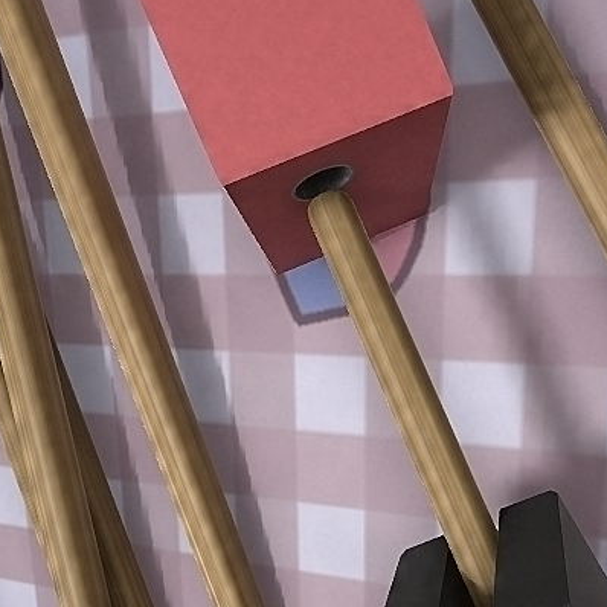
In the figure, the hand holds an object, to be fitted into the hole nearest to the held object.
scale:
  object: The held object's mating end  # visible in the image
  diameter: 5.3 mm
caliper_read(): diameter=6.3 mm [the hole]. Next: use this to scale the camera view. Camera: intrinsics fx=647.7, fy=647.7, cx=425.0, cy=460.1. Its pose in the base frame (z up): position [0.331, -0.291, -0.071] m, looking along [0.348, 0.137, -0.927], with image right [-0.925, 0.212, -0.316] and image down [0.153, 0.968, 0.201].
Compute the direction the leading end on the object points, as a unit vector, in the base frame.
[0.20, -0.98, 0.01]
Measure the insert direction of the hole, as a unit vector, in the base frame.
[0.20, -0.98, 0.00]
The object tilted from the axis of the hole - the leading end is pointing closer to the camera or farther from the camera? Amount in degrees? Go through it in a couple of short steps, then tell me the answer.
If it were straight, the object would be seen about 70° from end-on
It's seen about 71° from end-on
Its back end leans 71 - 70 = 1° farther from the camera, so its leading end points closer to the camera
=> 1° closer
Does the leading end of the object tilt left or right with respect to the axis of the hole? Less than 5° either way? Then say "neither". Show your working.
Leading end at (325, 198)
30 mm back along its center line: (434, 449)
If it were straight, that would be at (432, 450)
The difference has a component of 1.9 px right
At about 8.88 px/mm, that's 1.9 / 8.88 = 0.2 mm
Its back end leans asin(0.2 / 30) = 0° that way
=> neither
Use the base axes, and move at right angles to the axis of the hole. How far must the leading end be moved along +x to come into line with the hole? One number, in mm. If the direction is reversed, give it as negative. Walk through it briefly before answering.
Move right ≈ 0.4 mm, along [-0.92, -0.19, -0.35]
Move farther from the camera ≈ -3.3 mm, along [0.34, 0.07, -0.94]
x: 0.4 × -0.92 + -3.3 × 0.34 = -1.5 mm
=> -1.5
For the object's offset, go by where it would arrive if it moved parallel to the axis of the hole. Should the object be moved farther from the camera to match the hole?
No
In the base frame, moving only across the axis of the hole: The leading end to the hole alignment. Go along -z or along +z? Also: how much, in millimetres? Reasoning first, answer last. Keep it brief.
Move right ≈ 0.4 mm, along [-0.92, -0.19, -0.35]
Move farther from the camera ≈ -3.3 mm, along [0.34, 0.07, -0.94]
z: 0.4 × -0.35 + -3.3 × -0.94 = 3.0 mm
=> 3.0 mm +z
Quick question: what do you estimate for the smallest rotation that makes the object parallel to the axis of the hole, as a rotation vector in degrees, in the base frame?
[1, 0, 0]
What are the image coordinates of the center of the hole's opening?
(323, 183)
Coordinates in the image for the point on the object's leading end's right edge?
(347, 188)
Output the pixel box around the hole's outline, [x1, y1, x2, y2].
[294, 166, 351, 199]
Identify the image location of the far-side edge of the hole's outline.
(327, 194)
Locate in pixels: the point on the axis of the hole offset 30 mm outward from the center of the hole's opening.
(436, 448)
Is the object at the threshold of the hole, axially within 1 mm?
Yes
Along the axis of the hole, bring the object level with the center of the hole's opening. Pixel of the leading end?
(324, 195)
